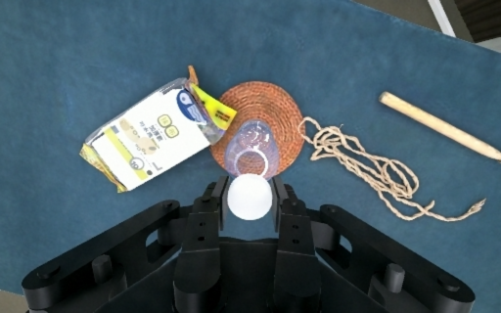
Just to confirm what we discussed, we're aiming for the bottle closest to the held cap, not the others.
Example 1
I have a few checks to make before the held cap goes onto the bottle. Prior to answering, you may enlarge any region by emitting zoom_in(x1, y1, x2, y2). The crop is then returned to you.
zoom_in(200, 120, 300, 220)
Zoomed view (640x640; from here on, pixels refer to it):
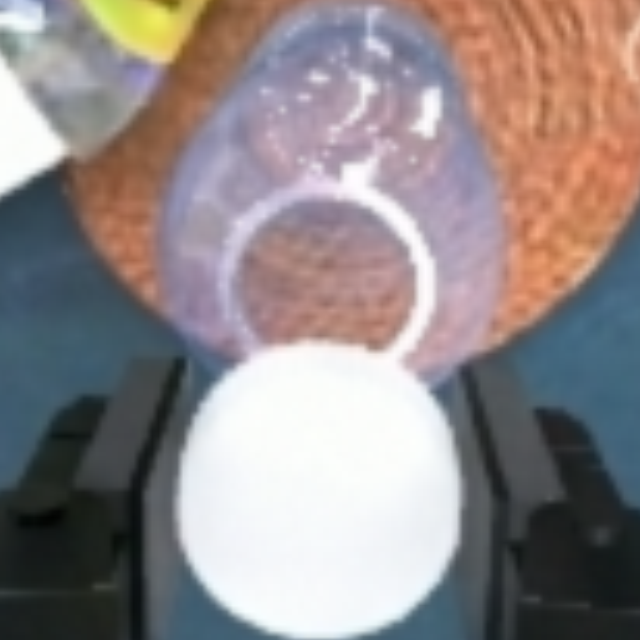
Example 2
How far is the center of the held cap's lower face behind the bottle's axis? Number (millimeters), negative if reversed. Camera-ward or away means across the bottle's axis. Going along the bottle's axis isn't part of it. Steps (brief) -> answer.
Leading end at (320, 471), bottle at (326, 286)
Gap along the axis ≈ 38.3 mm
Pushed straight on, it lands at (331, 354)
Its miss has a component of 66.7 px away from the viewer
Scale that way ≈ 6.79 px/mm
Offset = 66.7 / 6.79 = 9.8 mm
Answer: 9.8
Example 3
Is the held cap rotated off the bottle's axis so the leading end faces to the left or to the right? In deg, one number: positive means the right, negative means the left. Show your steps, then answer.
Leading end at (320, 471)
10 mm back along its center line: (319, 511)
If it were straight, that would be at (316, 511)
The difference has a component of 2.6 px to the right
At about 9.31 px/mm, that's 2.6 / 9.31 = 0.3 mm
Its back end leans asin(0.3 / 10) = 2° that way, so its leading end points to the left
Answer: -2
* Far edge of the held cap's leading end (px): (306, 596)
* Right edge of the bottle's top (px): (436, 298)
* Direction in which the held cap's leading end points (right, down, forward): [0.01, -0.26, 0.97]
